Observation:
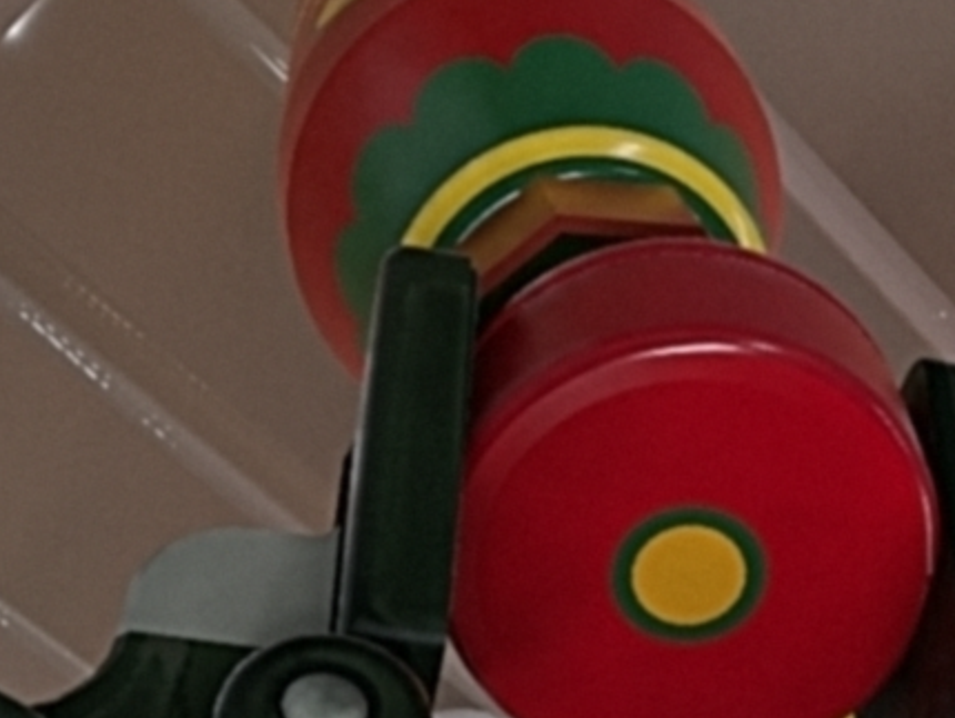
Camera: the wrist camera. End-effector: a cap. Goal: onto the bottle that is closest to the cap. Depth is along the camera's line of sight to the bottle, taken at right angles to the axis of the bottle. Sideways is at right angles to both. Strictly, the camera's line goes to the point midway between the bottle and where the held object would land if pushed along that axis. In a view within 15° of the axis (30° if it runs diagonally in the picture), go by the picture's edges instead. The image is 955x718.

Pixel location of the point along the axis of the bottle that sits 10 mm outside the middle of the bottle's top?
[626, 430]
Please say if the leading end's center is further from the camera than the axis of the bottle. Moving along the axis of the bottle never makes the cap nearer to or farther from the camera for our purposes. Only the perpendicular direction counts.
Yes
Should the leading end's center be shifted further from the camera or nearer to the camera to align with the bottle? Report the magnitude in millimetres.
2.6 mm nearer
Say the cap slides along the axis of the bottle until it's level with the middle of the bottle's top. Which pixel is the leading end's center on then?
[646, 402]
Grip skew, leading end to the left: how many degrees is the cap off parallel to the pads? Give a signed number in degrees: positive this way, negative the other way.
-1
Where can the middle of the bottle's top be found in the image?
[608, 387]
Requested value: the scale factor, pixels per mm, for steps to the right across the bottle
12.1
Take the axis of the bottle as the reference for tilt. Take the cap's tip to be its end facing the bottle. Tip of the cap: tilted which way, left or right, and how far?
7° to the right
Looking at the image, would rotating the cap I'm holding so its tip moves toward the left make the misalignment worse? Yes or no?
No
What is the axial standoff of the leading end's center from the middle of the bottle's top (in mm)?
11.5
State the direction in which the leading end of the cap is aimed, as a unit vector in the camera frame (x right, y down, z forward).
[-0.05, -0.46, 0.88]
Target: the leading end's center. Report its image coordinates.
[670, 453]
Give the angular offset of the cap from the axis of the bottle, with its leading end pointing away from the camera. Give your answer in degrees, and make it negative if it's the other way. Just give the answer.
-2
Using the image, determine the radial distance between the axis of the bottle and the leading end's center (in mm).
3.5
